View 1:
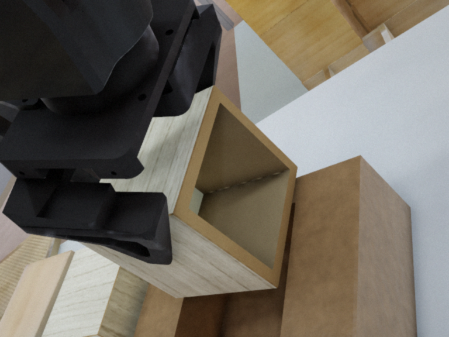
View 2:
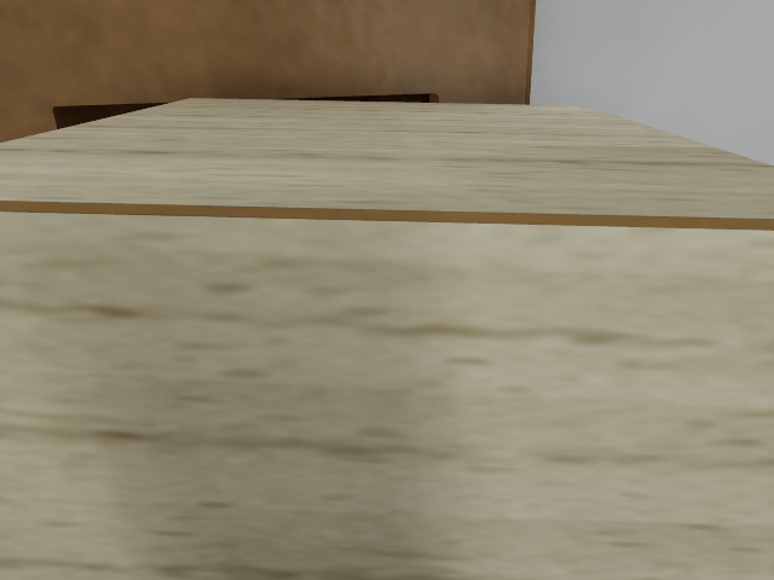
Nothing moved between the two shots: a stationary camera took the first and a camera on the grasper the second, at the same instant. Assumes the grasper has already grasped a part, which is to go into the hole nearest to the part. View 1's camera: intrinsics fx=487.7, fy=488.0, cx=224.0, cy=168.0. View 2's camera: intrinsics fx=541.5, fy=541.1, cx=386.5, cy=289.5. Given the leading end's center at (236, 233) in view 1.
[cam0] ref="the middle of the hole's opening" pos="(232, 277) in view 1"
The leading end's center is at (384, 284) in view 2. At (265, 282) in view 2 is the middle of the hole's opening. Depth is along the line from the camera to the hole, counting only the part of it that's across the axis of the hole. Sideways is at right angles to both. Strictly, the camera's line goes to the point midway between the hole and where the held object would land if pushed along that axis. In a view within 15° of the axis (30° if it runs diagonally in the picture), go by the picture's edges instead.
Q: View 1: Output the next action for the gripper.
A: Tilt the part's tail end 2.3 degrees away from the camera, pivoting on its leading end. Turn it 2.9 degrees counterclockwise, as seen from its tail end. Move the part 25 mm down in the image and 17 mm towards the camera. Then slide it straight in.
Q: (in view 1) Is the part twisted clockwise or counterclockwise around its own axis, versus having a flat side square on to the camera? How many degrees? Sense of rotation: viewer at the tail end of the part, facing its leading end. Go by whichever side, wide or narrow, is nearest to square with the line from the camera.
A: Counterclockwise, 34.9 degrees
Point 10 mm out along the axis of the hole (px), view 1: (221, 270)
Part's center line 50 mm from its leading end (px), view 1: (184, 194)
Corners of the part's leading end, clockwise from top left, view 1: (205, 192), (298, 166), (278, 288), (176, 298)
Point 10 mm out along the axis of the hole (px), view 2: (255, 297)
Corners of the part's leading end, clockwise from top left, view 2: (189, 97), (587, 105), (535, 429), (229, 419)
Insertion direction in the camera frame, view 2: [0.02, -0.37, 0.93]
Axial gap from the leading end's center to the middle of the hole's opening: 4 mm
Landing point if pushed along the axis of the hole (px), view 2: (384, 278)
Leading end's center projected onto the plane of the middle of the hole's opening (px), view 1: (240, 235)
